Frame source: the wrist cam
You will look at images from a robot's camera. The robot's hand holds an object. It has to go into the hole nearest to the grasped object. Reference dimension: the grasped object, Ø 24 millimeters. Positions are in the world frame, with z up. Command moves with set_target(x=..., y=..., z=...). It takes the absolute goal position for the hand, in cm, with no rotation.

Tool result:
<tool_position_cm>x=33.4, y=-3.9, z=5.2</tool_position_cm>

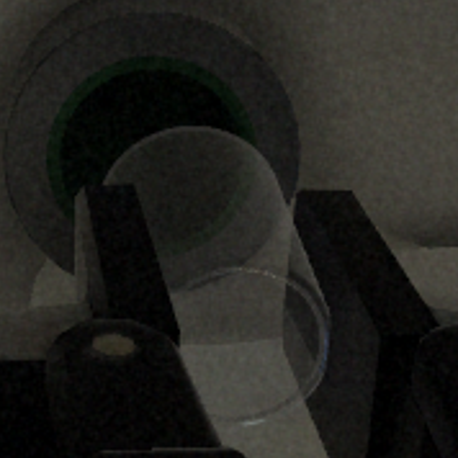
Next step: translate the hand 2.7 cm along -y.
set_target(x=33.4, y=-6.6, z=5.2)
